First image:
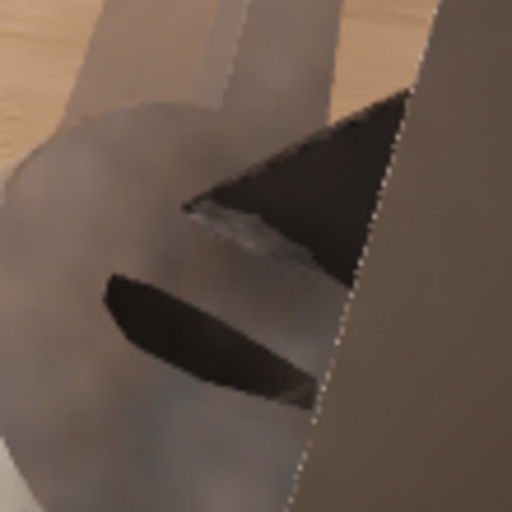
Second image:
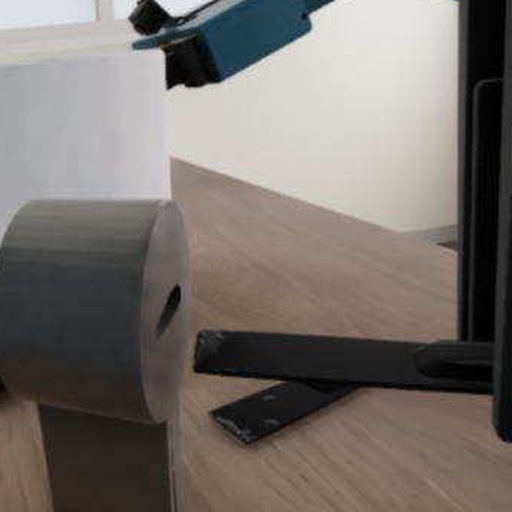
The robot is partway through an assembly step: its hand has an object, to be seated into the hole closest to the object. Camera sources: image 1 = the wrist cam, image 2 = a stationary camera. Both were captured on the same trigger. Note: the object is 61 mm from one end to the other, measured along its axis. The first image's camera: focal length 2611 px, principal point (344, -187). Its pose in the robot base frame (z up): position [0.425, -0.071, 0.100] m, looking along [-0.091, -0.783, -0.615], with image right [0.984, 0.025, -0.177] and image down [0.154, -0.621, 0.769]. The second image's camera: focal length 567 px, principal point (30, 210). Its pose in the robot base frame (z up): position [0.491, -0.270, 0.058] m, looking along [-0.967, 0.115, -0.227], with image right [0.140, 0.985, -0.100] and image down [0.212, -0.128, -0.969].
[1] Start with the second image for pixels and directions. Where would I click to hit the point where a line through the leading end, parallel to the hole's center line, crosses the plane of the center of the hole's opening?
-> (170, 345)
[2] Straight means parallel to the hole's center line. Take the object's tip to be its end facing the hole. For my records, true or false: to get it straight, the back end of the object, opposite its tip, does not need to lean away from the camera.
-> False
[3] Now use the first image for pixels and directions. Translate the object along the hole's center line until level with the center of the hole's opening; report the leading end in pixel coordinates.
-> (234, 268)
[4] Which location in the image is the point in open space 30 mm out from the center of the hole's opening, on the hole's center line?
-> (471, 212)
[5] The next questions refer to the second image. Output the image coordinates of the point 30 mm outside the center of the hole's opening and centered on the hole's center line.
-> (375, 327)
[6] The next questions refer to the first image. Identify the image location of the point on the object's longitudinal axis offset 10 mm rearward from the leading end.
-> (340, 216)
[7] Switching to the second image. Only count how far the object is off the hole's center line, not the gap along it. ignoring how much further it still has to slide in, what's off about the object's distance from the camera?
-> it's too far
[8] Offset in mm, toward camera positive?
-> -3 mm
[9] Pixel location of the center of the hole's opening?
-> (169, 309)
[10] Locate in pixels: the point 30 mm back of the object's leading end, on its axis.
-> (402, 361)
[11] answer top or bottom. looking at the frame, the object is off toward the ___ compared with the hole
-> bottom
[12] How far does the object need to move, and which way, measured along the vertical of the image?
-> 6 mm toward the top
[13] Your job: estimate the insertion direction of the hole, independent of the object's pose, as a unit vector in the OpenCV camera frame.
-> [-0.89, -0.01, 0.45]
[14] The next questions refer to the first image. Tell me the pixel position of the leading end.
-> (261, 253)
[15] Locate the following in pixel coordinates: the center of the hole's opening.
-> (211, 350)
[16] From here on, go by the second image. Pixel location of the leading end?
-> (191, 348)
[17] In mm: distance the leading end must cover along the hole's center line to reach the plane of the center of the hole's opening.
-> 4 mm
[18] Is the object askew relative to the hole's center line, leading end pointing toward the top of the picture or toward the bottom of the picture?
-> Down
